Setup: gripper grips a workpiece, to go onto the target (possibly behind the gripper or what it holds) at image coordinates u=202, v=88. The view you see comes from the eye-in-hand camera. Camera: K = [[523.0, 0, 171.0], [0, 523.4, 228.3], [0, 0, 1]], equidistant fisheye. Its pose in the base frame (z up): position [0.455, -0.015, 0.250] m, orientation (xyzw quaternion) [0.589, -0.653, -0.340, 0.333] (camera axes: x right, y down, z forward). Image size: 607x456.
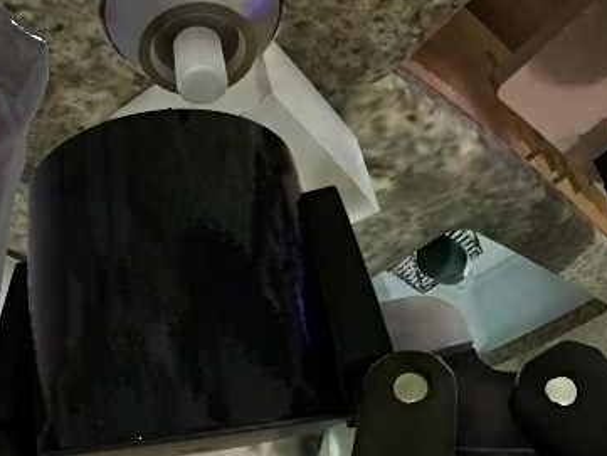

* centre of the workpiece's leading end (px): (162, 196)
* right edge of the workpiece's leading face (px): (293, 178)
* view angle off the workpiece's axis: 59°
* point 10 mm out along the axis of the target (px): (205, 119)
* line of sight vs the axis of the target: 42°
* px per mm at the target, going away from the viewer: 3.2
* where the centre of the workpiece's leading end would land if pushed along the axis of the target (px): (159, 90)
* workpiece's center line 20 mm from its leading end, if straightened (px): (165, 289)

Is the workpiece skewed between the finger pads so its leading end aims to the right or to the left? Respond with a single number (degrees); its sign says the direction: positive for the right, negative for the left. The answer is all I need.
-1

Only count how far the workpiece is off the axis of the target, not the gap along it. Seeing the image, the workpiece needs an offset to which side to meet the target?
The right

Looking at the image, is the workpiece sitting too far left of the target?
Yes

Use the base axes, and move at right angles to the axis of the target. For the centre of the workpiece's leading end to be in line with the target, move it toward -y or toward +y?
-y

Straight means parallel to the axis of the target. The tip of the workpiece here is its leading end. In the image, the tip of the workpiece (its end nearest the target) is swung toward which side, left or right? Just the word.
left

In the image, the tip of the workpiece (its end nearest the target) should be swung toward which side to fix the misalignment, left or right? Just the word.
right

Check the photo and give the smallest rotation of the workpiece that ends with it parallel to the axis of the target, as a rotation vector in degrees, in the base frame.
[-5, 6, 0]

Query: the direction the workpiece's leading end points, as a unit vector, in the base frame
[0.11, 0.08, -0.99]

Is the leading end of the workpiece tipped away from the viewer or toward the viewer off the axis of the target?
toward

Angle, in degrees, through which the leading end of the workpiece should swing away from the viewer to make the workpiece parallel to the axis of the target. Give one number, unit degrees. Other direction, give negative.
6

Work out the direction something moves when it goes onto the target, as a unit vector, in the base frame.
[0.00, 0.00, -1.00]
